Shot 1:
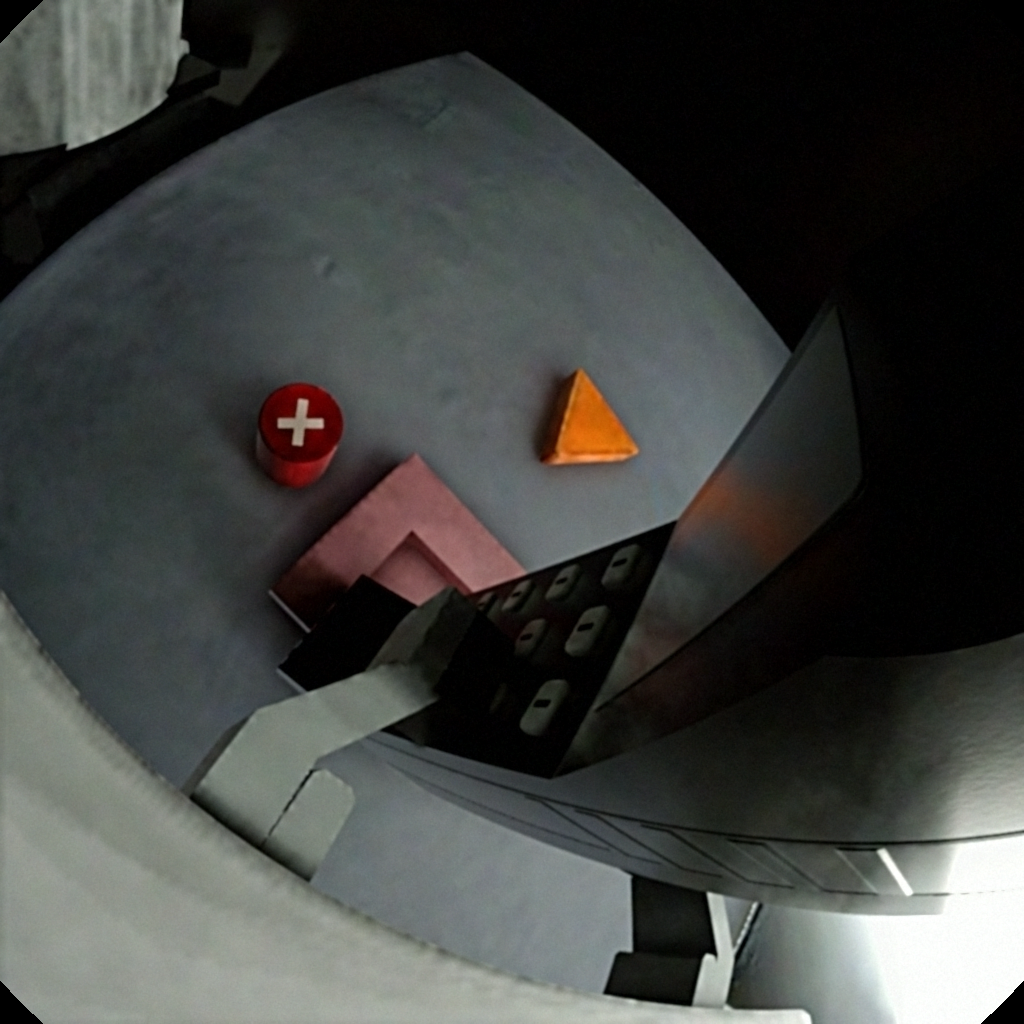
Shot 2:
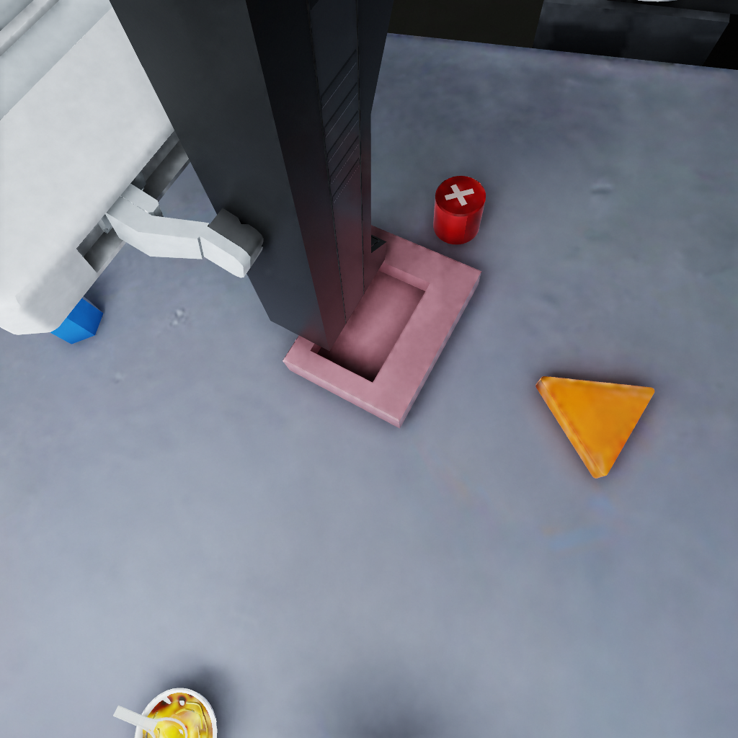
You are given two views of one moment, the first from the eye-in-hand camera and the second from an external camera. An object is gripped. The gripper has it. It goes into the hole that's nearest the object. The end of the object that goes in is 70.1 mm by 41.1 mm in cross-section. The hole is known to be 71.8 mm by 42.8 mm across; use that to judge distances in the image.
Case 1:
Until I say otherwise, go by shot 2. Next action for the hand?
Swing the object's back end 4.5° to the left and 3.0° away from the viewer, pivoting on its leading end. Shift the object 20 mm to the right and 24 mm toward the viewer. Then push it straight in.
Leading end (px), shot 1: (387, 692)
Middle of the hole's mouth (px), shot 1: (442, 634)
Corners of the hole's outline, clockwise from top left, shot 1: (412, 529), (534, 652), (475, 734), (335, 609)
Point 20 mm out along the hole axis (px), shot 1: (464, 634)
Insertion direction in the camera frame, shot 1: [-0.50, 0.24, 0.83]
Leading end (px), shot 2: (329, 289)
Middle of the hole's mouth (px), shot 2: (371, 316)
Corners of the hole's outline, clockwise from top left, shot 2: (369, 256), (430, 283), (372, 382), (309, 350)
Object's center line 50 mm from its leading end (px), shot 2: (320, 243)
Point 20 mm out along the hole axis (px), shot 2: (368, 300)
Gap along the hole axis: 3 mm
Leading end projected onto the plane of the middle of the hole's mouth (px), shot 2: (329, 291)
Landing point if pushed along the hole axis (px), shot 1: (385, 691)
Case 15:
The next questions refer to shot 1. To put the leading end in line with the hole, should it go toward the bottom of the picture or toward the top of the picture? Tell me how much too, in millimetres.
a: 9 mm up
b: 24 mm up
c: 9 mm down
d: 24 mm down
b
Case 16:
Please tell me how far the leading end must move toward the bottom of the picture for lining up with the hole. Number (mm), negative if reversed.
-24
